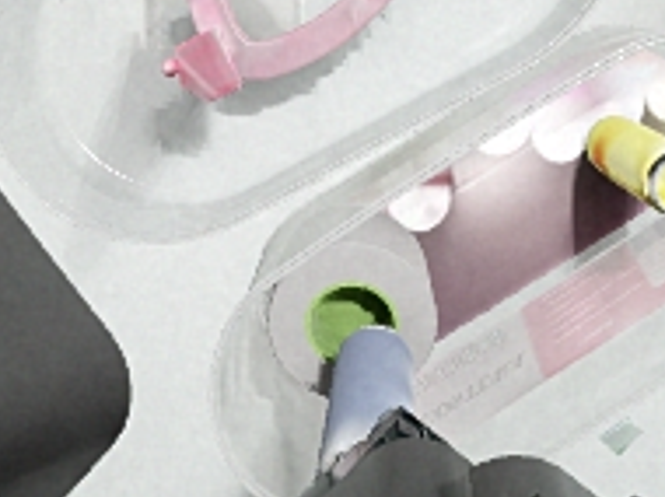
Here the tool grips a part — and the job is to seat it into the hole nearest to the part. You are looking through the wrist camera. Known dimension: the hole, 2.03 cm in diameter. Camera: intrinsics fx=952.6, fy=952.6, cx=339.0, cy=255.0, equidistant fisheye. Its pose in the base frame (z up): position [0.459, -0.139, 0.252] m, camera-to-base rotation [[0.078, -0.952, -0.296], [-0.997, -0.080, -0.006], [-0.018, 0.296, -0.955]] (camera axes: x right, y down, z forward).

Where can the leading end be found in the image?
(375, 353)
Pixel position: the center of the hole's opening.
(352, 325)
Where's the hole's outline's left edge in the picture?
(309, 326)
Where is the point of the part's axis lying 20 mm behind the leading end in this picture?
(371, 391)
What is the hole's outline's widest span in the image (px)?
85
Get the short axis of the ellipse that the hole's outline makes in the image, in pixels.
77
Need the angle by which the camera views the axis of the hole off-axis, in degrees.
21.4
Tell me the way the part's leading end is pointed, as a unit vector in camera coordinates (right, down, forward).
[0.08, -0.29, 0.95]
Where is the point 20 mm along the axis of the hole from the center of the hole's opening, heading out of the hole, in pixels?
(351, 358)
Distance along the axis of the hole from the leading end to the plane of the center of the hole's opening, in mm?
14.8 mm
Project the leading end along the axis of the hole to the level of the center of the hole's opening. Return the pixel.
(374, 329)
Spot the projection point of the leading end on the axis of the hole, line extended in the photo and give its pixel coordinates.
(351, 349)
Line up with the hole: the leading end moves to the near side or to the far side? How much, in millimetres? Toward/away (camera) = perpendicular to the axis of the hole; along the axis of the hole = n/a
1.1 mm to the near side
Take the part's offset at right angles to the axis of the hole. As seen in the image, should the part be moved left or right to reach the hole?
Left
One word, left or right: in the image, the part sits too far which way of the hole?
right
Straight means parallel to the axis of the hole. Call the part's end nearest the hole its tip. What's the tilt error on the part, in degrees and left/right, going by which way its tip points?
3.3° right
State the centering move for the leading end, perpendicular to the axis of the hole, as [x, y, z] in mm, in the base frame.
[0.5, 5.4, 0.0]
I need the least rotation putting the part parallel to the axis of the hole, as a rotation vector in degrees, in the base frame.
[3, 0, 0]
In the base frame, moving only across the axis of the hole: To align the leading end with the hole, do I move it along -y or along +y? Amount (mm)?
5.4 mm +y
